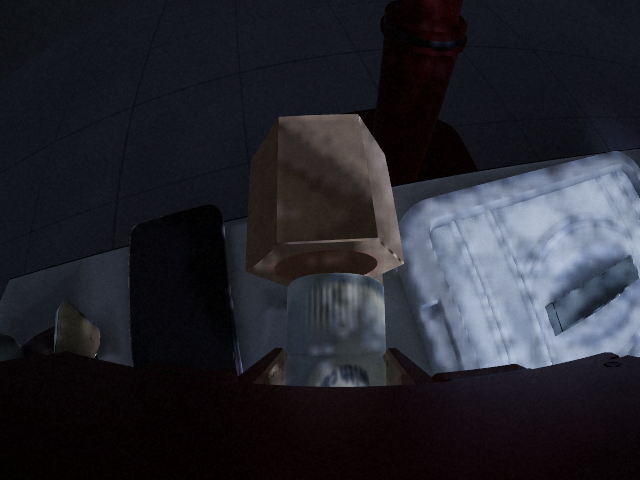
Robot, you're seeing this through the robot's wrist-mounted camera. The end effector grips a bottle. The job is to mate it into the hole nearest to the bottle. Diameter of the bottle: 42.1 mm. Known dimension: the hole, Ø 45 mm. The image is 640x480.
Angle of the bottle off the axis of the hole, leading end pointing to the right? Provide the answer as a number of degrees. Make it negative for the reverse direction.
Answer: +4

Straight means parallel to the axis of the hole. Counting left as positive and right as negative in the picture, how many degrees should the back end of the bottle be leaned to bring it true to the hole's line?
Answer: -4°

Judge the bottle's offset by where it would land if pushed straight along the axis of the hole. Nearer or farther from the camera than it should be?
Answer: farther

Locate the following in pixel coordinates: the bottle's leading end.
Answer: [335, 285]

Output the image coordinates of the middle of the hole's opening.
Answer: [325, 268]

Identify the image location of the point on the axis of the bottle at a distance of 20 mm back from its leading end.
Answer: [335, 330]

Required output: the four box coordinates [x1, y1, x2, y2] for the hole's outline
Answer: [274, 250, 377, 282]

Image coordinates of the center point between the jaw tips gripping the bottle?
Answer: [335, 374]

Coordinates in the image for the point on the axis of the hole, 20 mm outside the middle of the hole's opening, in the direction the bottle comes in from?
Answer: [328, 314]

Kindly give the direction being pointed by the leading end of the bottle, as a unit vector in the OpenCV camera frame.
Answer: [0.01, -0.92, 0.39]

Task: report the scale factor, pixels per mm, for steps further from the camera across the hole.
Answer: 0.7

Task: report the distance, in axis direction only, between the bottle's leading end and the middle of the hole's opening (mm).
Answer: 6.5 mm

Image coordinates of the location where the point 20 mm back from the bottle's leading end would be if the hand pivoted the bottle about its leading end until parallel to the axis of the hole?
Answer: [338, 330]

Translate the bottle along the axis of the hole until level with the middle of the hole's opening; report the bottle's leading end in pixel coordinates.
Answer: [334, 271]

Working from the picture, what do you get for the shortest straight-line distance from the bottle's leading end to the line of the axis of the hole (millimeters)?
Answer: 6.0 mm
